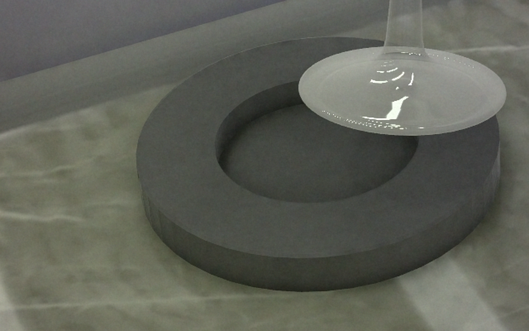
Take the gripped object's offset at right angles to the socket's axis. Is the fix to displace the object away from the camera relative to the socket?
Yes

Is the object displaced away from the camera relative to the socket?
No

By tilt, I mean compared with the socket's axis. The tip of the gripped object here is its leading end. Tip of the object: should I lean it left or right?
Right.

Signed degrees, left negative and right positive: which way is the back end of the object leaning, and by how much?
+5.6°

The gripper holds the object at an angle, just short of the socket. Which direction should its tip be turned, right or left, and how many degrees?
Right, 5.6 degrees

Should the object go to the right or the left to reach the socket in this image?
The left

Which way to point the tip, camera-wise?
Away from the camera.
